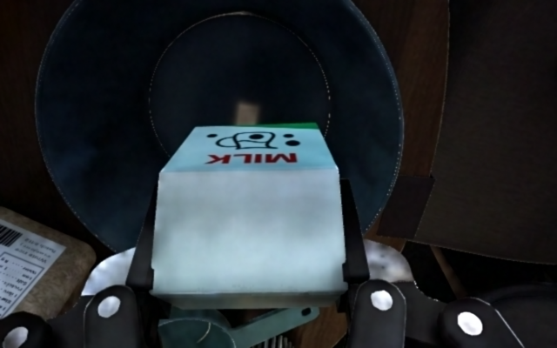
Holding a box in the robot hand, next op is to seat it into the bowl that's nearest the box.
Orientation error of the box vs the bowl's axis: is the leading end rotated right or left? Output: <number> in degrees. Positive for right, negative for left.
-1
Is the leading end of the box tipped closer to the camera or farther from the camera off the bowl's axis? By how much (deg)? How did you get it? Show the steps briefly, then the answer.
Leading end at [258, 178]
50 mm back along its center line: [252, 239]
If it were straight, that would be at [246, 250]
The difference has a component of 11.7 px closer to the camera
At about 2.46 px/mm, that's 11.7 / 2.46 = 4.8 mm
Its tail end leans asin(4.8 / 50) = 6° that way, so its leading end points farther from the camera
Final answer: 6 deg farther
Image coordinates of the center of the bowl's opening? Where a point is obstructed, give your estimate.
[220, 155]
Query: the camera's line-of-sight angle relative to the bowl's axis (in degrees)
27
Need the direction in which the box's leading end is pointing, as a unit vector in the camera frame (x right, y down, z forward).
[-0.01, -0.38, 0.92]
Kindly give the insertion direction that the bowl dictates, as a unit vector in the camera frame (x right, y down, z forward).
[0.03, -0.46, 0.89]
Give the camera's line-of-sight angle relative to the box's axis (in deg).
23
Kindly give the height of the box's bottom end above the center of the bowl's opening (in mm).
13.5
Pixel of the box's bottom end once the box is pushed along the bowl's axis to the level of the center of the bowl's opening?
[260, 165]
